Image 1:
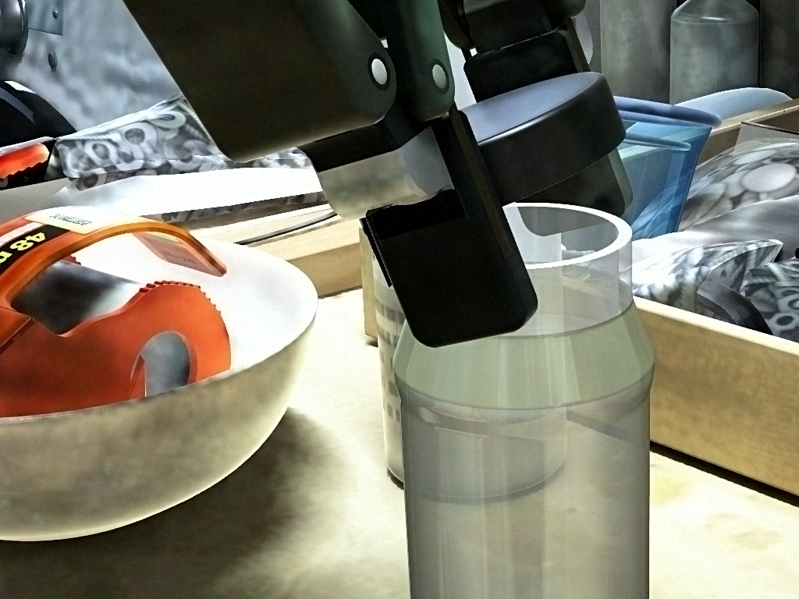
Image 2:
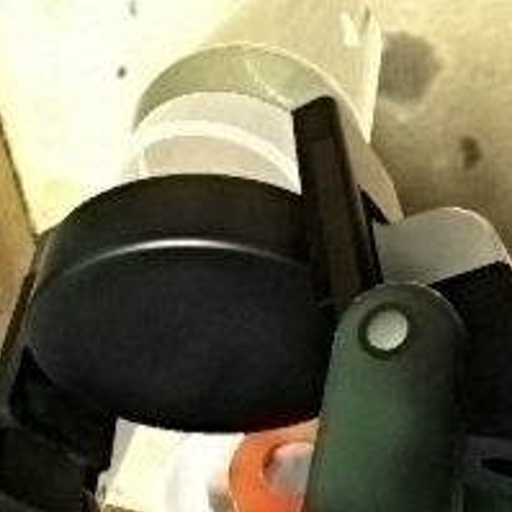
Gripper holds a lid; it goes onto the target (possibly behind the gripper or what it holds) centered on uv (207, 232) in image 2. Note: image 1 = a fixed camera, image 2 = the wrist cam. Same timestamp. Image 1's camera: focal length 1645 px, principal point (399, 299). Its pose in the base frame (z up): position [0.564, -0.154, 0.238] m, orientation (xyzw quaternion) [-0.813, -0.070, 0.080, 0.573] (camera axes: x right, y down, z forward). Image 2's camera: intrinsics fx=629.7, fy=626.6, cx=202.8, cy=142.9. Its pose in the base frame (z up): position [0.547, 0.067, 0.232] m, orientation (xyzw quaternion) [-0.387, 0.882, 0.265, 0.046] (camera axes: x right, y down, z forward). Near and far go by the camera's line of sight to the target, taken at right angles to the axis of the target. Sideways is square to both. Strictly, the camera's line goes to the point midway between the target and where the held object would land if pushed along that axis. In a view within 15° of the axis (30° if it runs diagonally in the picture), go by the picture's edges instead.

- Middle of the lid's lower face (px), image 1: (494, 182)
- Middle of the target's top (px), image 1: (519, 233)
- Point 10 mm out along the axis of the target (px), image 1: (517, 180)
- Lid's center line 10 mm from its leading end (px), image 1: (474, 130)
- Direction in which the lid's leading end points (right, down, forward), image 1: [0.36, 0.91, 0.22]
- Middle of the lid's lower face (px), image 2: (206, 289)
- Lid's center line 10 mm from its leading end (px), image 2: (202, 348)
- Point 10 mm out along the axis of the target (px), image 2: (189, 269)
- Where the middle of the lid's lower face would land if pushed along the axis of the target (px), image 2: (222, 254)
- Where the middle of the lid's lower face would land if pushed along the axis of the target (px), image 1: (495, 231)
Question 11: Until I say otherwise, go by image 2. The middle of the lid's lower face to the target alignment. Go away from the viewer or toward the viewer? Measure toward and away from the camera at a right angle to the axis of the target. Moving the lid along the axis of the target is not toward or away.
Toward
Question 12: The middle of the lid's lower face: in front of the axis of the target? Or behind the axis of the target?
Behind
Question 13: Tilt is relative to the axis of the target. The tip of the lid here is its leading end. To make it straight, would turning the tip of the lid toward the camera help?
No
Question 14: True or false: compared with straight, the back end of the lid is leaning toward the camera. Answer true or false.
false
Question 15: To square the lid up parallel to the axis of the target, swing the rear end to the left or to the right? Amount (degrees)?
Left, 17°
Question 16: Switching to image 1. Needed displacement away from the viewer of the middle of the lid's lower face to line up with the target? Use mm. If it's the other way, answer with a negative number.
-1.7
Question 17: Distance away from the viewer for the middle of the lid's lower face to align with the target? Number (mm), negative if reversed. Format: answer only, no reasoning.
-1.7
